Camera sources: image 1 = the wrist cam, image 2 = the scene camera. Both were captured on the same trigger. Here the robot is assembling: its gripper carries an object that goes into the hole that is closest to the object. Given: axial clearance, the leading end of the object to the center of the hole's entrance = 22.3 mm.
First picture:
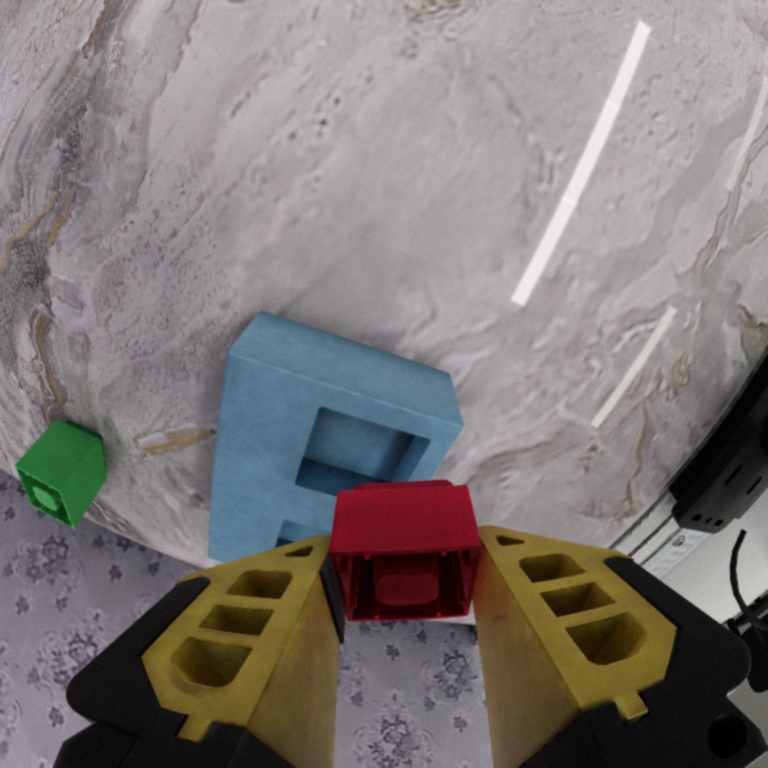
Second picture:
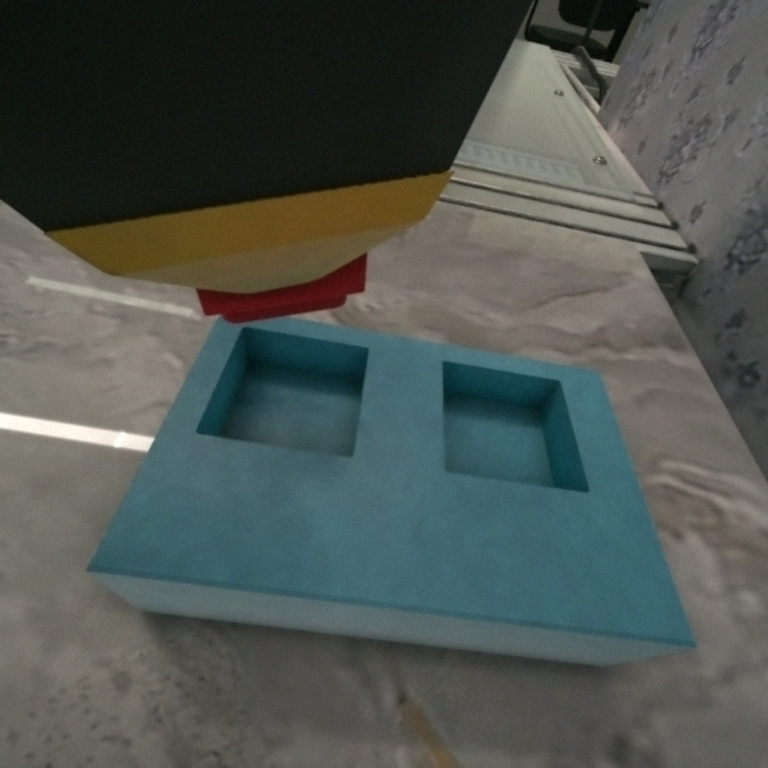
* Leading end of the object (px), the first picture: (403, 516)
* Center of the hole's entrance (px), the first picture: (358, 464)
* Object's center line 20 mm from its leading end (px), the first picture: (406, 575)
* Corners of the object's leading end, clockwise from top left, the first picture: (350, 482), (454, 477), (449, 543), (360, 547)
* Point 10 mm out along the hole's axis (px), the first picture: (356, 487)
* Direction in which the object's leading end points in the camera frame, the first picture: [0.01, -0.46, 0.89]
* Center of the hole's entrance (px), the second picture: (292, 385)
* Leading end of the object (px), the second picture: (277, 278)
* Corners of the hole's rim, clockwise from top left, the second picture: (242, 326), (369, 347), (353, 457), (194, 433)
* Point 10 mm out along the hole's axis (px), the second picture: (292, 358)
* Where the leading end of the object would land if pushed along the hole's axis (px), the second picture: (281, 346)
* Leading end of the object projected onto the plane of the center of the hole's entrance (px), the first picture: (401, 462)
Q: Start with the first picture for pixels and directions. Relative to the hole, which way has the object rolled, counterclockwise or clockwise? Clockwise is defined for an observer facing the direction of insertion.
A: Counterclockwise
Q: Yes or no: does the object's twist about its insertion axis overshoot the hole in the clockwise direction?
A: No
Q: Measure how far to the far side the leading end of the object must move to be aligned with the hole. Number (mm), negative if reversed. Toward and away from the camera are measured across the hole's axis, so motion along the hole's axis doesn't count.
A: 1.5
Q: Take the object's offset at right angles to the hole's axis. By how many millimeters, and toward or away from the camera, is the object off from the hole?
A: 1.5 mm toward the camera.
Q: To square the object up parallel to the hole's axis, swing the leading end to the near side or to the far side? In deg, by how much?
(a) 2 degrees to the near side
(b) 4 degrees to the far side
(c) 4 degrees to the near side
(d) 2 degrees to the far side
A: c
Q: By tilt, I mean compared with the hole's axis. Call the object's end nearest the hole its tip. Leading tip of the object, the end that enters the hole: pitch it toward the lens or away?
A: Toward the lens
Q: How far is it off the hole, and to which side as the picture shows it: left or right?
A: 13.8 mm to the right
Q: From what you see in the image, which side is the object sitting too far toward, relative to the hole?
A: The right
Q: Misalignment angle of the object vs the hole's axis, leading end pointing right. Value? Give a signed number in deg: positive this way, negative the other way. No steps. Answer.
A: 0
